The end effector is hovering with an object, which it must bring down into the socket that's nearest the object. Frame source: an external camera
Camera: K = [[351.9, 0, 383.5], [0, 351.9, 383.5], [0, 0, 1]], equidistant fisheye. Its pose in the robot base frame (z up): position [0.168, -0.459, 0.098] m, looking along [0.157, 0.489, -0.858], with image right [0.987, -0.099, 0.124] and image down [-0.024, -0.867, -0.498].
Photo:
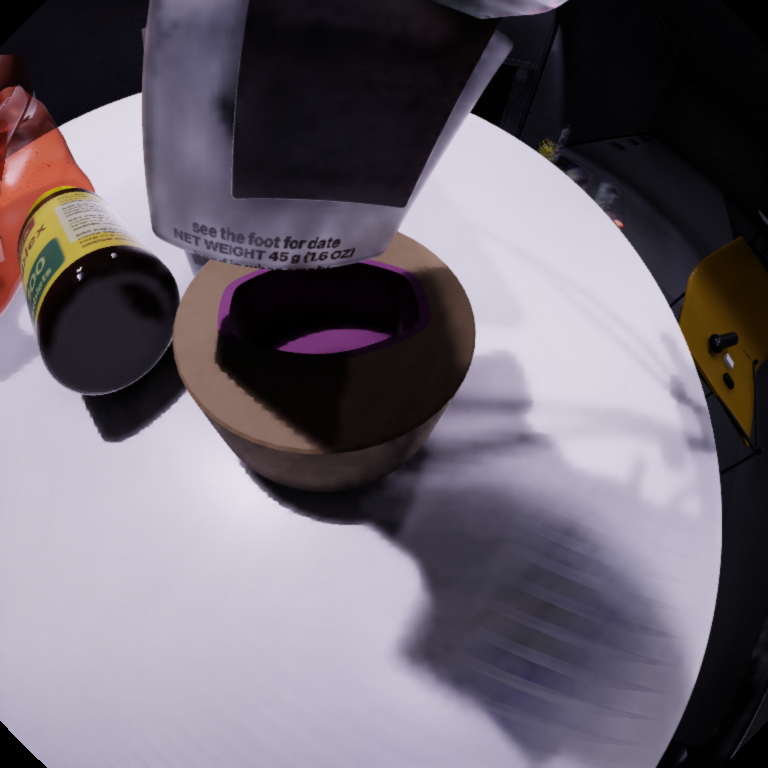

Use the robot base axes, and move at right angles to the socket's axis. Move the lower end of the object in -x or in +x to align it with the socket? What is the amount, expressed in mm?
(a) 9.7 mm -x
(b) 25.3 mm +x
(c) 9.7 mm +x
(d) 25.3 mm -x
c
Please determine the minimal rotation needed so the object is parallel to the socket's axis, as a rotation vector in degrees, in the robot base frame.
[-8, -14, 0]
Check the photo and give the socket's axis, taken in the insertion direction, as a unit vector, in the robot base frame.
[0.00, 0.00, -1.00]
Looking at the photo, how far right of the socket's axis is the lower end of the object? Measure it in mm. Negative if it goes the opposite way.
-9.7
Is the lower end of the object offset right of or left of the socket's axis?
Left
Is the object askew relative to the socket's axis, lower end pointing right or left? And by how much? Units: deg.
13° left
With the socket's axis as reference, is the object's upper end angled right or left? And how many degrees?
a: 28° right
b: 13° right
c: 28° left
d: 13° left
b
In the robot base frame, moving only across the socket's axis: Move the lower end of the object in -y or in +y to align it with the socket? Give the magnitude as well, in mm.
0.1 mm +y
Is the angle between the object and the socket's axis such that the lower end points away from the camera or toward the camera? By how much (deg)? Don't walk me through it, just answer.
9° away
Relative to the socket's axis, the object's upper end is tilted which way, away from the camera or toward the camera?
Toward
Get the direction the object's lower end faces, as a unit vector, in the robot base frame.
[-0.24, 0.13, -0.96]
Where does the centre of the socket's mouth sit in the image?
(323, 300)
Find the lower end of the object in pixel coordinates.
(273, 211)
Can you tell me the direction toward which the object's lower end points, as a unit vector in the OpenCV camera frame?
[-0.37, 0.37, 0.85]
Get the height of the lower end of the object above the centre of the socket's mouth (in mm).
26.2
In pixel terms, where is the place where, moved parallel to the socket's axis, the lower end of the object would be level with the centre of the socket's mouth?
(284, 302)
